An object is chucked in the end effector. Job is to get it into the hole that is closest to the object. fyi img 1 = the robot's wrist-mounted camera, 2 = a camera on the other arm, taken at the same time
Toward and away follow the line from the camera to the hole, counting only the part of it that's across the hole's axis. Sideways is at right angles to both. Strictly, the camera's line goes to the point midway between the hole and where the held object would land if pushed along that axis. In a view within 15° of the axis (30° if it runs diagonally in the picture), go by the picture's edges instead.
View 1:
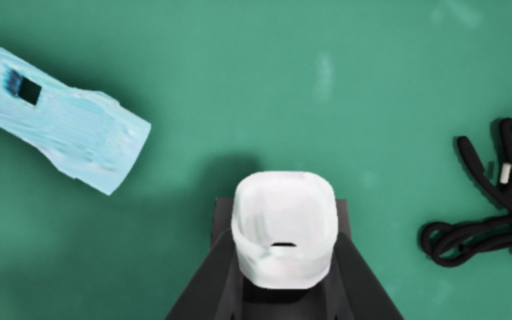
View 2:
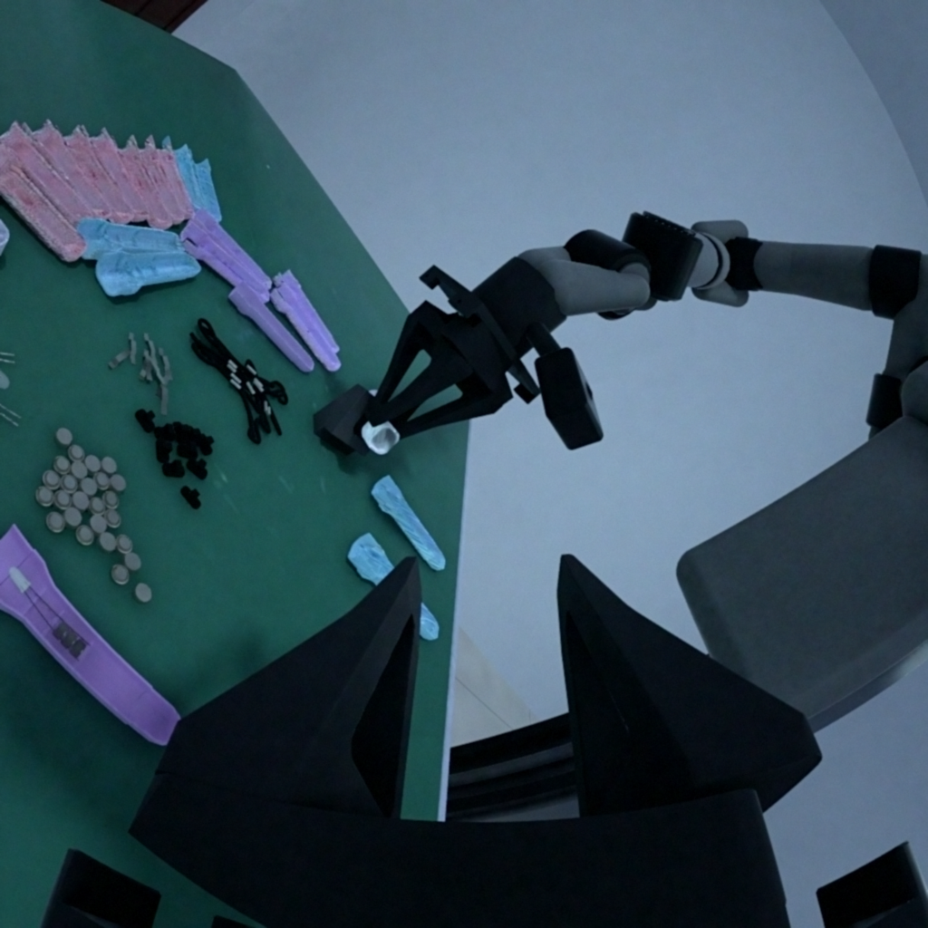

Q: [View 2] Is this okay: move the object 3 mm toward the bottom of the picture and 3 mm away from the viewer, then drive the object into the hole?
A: Not yet. Swing the object's rear end 9.7° toward the top of the picture, pivoting on its leading end. Then make that move, and slide it straight in.

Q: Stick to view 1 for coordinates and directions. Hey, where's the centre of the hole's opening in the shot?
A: (270, 262)

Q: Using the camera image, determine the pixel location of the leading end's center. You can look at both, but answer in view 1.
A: (283, 255)

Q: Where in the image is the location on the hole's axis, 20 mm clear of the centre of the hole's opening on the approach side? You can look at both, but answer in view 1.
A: (267, 224)

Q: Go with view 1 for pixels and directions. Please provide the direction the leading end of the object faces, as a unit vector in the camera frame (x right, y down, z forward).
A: [0.05, 0.73, 0.68]

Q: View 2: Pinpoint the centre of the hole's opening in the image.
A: (367, 426)

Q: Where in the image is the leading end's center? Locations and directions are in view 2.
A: (374, 427)

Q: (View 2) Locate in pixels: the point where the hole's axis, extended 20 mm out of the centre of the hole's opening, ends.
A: (381, 438)

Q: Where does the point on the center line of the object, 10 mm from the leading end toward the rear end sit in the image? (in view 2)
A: (380, 435)

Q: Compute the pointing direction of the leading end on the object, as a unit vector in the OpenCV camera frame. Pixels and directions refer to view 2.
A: [-0.52, -0.58, 0.63]

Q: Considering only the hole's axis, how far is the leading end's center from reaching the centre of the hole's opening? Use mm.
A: 11 mm

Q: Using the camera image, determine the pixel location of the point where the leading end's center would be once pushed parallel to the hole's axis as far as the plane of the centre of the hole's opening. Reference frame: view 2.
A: (366, 421)

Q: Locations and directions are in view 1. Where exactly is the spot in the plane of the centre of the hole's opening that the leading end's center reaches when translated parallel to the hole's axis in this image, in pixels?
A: (283, 273)
